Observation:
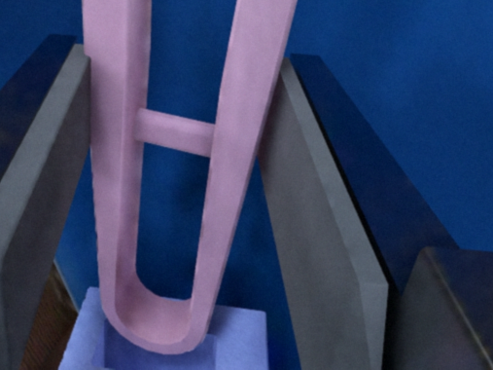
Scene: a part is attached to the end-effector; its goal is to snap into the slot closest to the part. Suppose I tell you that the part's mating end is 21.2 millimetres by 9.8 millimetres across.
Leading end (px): [156, 329]
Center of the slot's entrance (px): [156, 349]
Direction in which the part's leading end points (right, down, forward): [-0.06, 0.88, 0.46]
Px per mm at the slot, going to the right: 5.4
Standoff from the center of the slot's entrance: 2.8 mm
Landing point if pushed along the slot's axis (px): [156, 340]

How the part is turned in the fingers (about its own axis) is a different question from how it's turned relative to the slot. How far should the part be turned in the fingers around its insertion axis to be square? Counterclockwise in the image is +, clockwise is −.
15°

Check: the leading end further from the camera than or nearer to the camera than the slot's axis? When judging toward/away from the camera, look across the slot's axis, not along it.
Further

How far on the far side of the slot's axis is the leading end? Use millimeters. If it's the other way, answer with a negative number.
2.0

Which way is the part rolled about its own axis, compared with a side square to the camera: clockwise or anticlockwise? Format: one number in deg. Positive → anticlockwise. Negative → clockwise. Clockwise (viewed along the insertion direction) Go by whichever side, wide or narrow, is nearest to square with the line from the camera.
-13

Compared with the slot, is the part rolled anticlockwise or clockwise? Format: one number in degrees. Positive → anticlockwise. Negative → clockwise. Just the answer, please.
-9

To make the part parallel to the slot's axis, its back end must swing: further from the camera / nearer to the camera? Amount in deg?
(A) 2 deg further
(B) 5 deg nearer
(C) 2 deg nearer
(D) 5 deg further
D

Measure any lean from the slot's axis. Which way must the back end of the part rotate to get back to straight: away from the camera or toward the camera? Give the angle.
Away from the camera, 5°
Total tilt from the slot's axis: 5 deg
